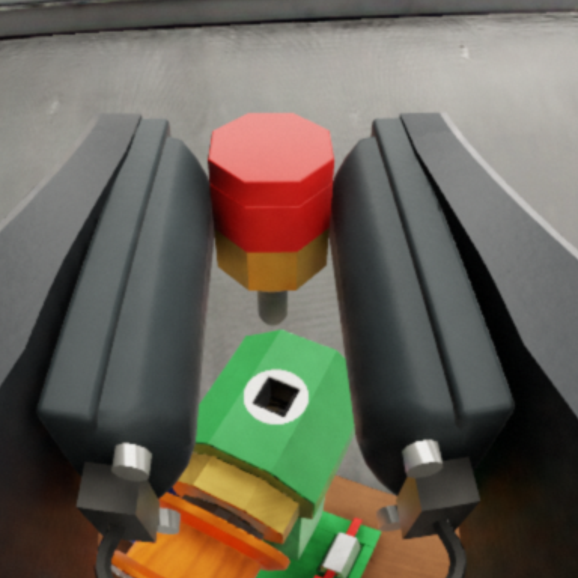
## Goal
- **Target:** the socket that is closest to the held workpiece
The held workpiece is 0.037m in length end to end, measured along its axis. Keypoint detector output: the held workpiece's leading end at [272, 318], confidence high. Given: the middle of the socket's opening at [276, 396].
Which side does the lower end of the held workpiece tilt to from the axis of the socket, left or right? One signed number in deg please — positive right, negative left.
-1

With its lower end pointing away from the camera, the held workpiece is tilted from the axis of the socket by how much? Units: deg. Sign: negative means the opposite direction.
-2

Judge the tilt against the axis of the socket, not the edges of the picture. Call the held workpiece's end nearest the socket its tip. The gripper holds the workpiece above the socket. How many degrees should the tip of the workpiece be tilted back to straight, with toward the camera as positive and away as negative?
-2°

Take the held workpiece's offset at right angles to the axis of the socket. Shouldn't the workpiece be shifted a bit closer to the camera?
Yes

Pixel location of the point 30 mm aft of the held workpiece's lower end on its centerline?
[271, 185]

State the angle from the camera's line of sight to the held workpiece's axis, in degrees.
37 degrees

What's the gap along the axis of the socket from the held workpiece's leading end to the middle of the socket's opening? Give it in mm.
24.6 mm

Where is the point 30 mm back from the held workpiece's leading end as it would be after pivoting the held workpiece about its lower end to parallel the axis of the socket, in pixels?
[268, 191]

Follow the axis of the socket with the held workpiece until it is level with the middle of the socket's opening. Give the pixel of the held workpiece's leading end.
[275, 384]
